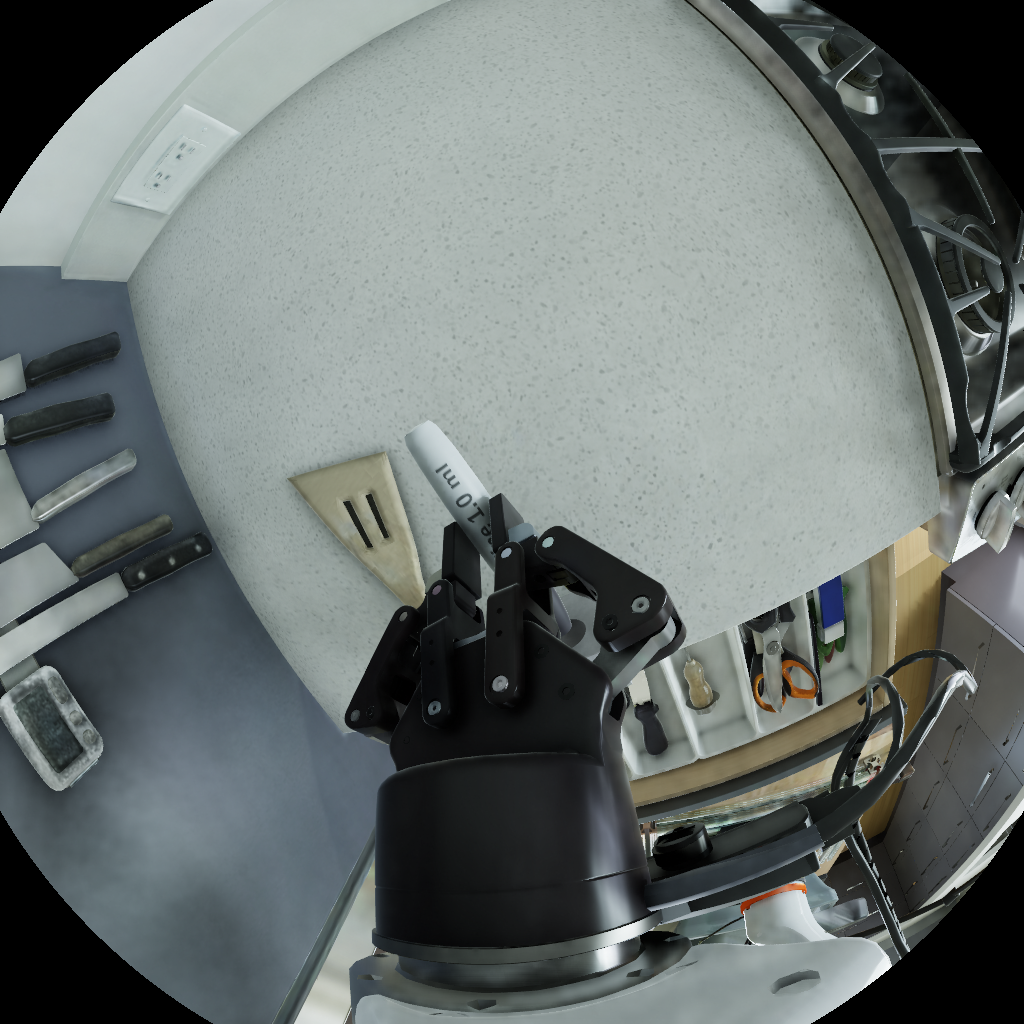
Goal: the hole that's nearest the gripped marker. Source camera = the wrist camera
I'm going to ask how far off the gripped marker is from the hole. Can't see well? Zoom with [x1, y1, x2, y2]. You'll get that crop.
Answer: [510, 600, 610, 700]
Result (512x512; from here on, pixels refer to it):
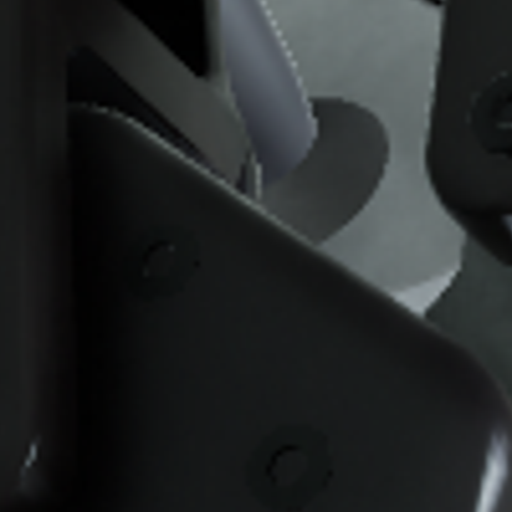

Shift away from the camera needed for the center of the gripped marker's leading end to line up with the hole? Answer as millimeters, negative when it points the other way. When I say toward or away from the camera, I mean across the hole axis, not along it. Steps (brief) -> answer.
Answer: Leading end at [264, 153], hole at [283, 180]
Gap along the axis ≈ 9.2 mm
Pushed straight in, it lands at [297, 200]
Its miss has a component of 24.7 px closer to the camera
Scale that way ≈ 5.79 px/mm
Offset = 24.7 / 5.79 = 4.3 mm
Answer: 4.3

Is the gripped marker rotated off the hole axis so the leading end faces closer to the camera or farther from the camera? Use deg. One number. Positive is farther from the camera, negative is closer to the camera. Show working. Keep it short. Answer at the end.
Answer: If it were straight, the gripped marker would be seen about 47° from end-on
It's seen about 54° from end-on
Its back end leans 54 - 47 = 7° farther from the camera, so its leading end points closer to the camera
Answer: -7
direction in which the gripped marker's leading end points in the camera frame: [0.54, 0.78, 0.31]
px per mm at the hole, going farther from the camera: 5.7
